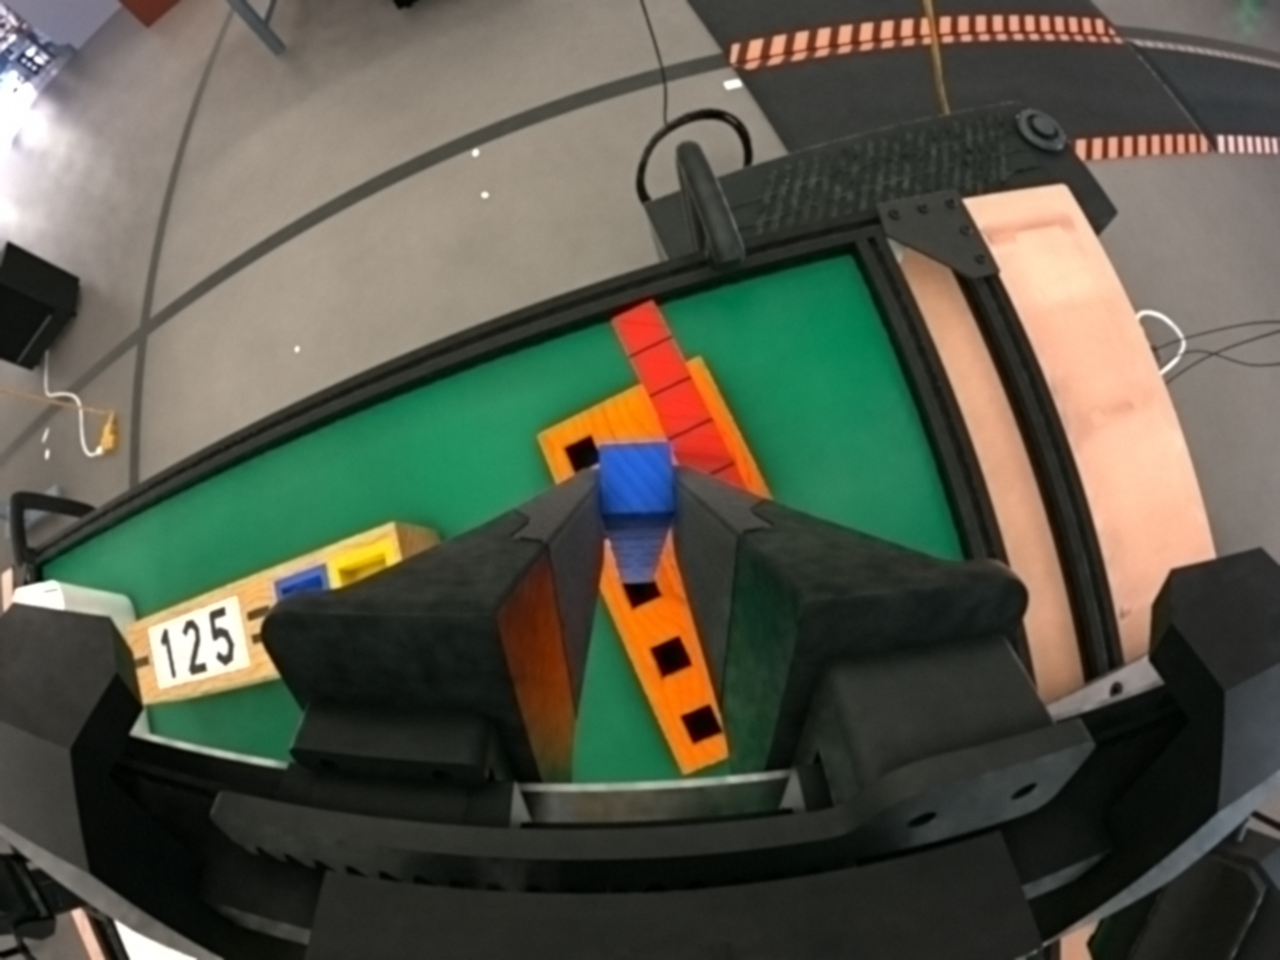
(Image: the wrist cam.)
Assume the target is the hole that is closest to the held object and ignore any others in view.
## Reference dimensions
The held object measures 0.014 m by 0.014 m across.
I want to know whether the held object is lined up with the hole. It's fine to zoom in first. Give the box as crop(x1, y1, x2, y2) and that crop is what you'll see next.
crop(560, 500, 690, 630)
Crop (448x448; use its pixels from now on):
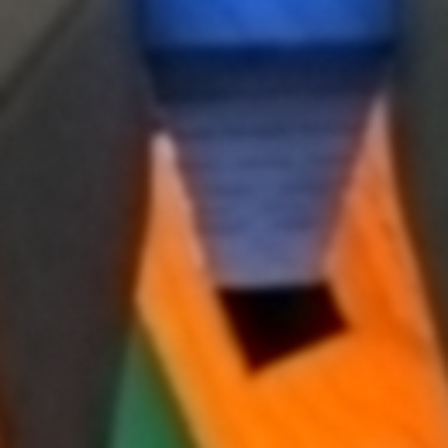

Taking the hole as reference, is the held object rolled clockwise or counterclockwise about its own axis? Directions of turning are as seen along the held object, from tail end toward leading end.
Clockwise

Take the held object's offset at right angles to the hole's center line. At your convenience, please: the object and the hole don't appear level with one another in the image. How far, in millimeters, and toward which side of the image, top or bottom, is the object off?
Toward the top, 9 mm

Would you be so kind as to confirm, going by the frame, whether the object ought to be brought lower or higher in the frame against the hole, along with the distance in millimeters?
Lower, 9 mm

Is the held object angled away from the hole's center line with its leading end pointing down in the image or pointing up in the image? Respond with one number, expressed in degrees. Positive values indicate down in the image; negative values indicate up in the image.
5

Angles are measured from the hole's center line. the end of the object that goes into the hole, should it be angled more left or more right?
right

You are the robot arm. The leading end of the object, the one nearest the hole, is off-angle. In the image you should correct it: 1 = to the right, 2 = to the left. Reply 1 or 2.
1

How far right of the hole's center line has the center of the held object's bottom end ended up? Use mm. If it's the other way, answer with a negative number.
4

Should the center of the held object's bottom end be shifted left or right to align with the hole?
Left

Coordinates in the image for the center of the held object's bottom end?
(262, 227)

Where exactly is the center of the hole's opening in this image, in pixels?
(277, 302)

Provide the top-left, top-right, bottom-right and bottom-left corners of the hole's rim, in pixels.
(200, 272), (307, 224), (355, 332), (247, 380)

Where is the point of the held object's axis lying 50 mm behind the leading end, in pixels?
(262, 166)

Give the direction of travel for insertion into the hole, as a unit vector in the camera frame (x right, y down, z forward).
[0.17, 0.17, 0.97]

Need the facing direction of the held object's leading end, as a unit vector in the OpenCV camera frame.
[-0.01, 0.26, 0.96]

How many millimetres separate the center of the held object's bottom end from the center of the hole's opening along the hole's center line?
Can't tell exactly when looking along the axis: probably 27 to 56 mm. A side view would help.
